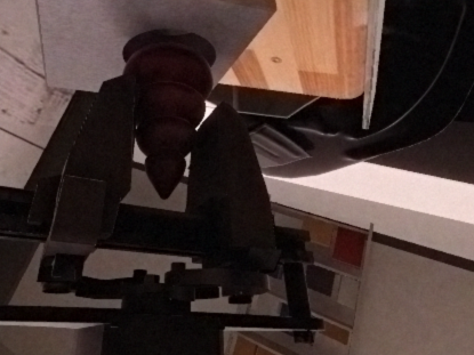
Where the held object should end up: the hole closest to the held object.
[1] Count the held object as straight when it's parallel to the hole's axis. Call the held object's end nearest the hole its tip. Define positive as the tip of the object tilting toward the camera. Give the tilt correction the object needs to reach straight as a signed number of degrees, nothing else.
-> 9
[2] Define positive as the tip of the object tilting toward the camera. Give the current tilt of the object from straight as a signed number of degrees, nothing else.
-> -9
